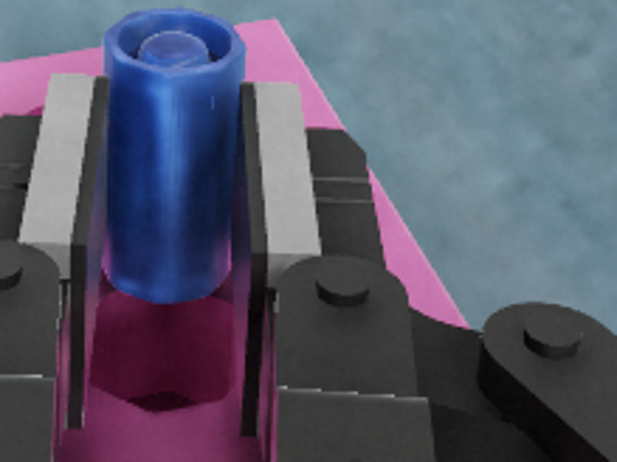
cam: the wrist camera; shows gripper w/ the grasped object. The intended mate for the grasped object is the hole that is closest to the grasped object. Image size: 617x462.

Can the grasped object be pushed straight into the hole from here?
Not yet. Swing the grasped object's back end 8° toward the viewer, pivoting on its leading end. Move the grasped object 11.5 mm toward the viewer. Then push it straight in.
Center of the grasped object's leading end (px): [165, 266]
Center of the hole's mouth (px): [164, 344]
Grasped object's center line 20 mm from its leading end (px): [171, 123]
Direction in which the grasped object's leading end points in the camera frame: [-0.03, 0.92, 0.40]
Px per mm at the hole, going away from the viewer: 6.3
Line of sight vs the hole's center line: 45°
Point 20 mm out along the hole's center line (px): [168, 212]
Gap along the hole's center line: 1.4 mm
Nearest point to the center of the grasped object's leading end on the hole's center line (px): [164, 335]
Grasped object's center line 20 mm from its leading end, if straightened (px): [169, 136]
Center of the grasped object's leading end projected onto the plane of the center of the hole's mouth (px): [164, 274]
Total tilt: 8°
